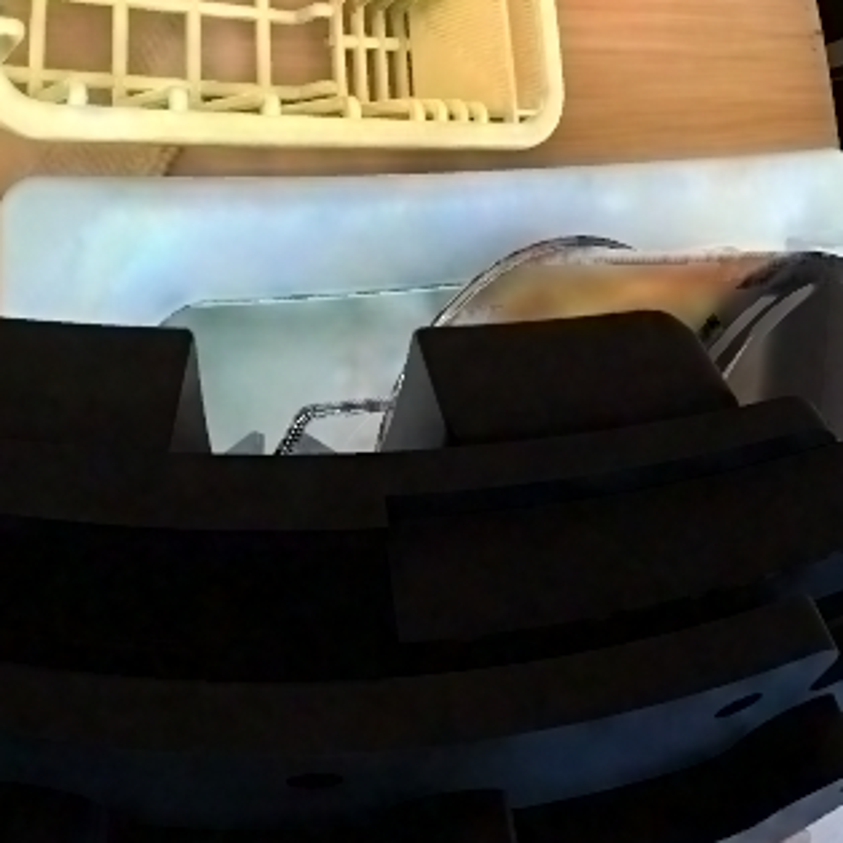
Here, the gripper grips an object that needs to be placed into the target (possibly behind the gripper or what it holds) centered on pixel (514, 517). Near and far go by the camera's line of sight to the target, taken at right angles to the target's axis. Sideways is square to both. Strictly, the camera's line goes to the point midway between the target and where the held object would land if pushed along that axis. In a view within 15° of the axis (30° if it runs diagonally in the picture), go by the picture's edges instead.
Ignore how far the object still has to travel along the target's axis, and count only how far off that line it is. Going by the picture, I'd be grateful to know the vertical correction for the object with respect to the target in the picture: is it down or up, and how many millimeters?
Down, 20.2 mm
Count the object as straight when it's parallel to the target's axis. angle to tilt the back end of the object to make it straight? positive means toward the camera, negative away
+7°
